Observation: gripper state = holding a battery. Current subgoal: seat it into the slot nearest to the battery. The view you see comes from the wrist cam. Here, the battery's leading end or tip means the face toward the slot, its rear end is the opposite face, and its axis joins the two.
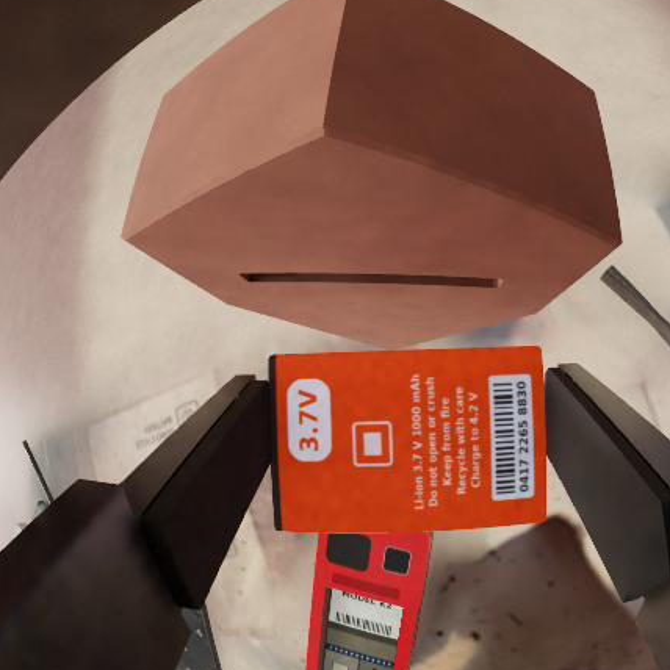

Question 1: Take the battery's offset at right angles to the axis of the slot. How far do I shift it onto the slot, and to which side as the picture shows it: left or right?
8 mm to the left
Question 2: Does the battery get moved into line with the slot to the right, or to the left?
left
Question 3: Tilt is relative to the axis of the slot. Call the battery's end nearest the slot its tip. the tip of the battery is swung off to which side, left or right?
left
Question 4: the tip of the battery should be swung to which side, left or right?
right
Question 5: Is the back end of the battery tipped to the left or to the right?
right
